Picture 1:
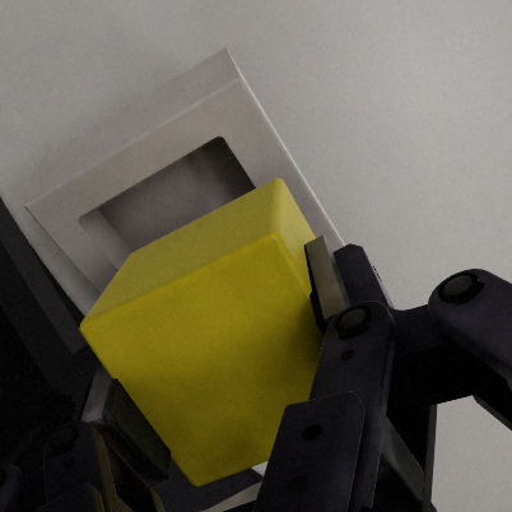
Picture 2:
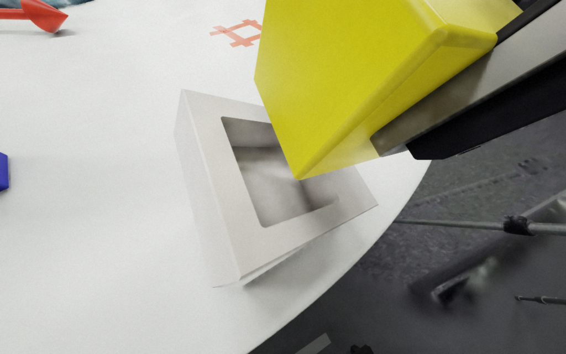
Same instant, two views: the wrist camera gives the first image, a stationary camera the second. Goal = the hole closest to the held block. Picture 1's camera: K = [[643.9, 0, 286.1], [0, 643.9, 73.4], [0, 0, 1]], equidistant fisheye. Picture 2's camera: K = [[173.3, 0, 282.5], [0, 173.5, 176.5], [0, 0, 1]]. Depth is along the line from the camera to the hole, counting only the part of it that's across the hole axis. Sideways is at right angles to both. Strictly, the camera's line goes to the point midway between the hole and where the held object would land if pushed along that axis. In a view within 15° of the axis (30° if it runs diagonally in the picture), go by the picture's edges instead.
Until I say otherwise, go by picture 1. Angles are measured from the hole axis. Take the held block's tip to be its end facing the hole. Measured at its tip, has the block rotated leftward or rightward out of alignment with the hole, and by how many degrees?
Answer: Rightward, 10.3°

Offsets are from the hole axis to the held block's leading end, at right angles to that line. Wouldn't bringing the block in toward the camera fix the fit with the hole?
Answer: Yes

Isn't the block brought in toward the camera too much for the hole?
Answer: No

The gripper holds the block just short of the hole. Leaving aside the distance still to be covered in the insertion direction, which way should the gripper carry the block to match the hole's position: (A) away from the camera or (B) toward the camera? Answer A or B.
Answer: B

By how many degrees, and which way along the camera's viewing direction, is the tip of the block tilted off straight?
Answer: 17.9° away from the camera

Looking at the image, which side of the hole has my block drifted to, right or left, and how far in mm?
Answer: Right, 12 mm
